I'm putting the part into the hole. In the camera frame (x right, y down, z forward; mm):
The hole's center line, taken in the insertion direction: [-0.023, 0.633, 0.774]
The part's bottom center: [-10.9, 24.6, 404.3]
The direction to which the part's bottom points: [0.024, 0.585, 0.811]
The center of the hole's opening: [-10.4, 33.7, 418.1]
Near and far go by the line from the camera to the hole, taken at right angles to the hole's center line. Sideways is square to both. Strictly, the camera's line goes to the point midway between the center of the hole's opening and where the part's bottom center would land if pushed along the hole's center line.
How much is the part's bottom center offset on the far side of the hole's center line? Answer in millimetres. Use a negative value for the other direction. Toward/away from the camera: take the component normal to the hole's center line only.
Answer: -2
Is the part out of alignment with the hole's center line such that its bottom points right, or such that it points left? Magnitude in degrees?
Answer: 3° right
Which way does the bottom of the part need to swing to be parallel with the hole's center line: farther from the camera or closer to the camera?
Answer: closer
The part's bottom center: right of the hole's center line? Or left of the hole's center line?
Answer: left
